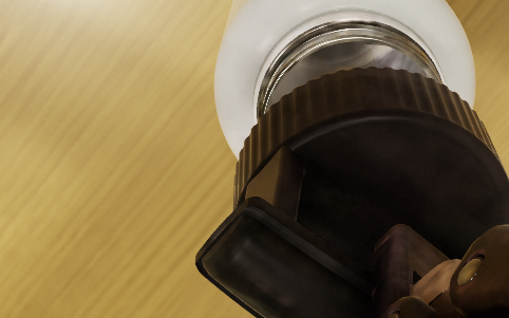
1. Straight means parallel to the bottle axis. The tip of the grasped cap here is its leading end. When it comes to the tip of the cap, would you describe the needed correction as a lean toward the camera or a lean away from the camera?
Away
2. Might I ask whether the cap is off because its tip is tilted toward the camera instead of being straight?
Yes
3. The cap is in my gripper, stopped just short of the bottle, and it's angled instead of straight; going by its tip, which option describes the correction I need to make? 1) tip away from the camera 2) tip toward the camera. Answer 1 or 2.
1
